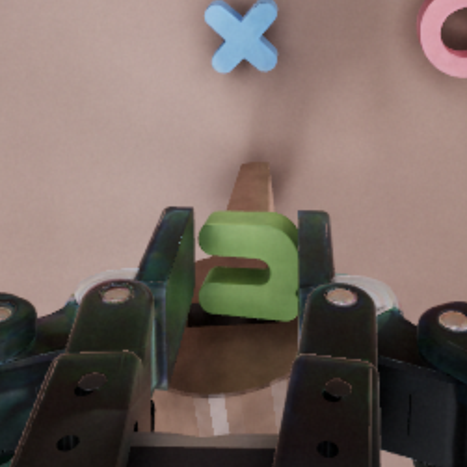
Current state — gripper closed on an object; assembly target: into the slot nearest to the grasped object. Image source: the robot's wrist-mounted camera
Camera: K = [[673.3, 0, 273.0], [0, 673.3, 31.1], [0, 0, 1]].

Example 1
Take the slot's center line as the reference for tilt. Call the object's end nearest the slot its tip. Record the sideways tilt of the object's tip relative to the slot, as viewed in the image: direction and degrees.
Left, 5°

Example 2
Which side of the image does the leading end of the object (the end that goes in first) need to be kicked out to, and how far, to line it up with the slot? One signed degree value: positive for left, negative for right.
-5°

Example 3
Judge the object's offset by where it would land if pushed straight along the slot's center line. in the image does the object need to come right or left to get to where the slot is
left

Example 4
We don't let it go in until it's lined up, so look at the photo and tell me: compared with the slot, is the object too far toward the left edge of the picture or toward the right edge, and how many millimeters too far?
Toward the right edge, 6.1 mm

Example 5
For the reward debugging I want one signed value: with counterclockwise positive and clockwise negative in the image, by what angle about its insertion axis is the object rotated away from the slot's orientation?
-5°

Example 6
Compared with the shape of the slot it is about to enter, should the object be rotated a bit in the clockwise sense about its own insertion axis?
No

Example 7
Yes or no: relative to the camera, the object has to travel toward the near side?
No

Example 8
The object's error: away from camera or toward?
Toward the camera.

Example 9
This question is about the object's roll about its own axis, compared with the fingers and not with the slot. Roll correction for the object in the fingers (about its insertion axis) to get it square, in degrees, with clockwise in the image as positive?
-7°

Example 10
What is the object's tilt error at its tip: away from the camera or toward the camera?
The tip is off by 8° toward the camera.
